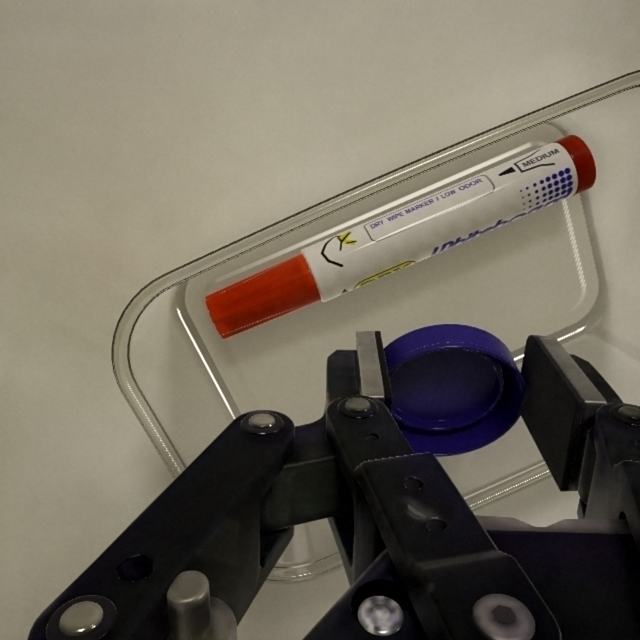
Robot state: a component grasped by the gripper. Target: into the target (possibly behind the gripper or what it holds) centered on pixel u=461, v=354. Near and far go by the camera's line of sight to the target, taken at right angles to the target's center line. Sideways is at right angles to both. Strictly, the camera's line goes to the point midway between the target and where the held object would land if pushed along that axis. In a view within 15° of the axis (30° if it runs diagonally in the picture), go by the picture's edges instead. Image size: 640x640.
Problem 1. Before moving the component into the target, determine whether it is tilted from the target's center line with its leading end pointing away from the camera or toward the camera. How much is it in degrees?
Toward, 7 degrees

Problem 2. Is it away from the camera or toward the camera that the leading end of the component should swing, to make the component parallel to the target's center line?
Away

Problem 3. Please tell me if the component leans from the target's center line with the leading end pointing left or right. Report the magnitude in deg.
Right, 19 degrees

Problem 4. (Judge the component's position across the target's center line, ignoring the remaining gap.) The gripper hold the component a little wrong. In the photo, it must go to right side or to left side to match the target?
Right side
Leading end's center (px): (440, 380)
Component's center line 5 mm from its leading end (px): (443, 393)
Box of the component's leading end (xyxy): [366, 323, 515, 430]
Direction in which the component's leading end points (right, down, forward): [0.00, -0.62, 0.78]
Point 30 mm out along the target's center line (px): (509, 403)
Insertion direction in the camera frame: [-0.18, -0.35, 0.92]
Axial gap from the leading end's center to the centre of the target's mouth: 7.6 mm
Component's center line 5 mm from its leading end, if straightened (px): (447, 388)
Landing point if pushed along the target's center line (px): (430, 369)
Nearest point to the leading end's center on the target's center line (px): (472, 365)
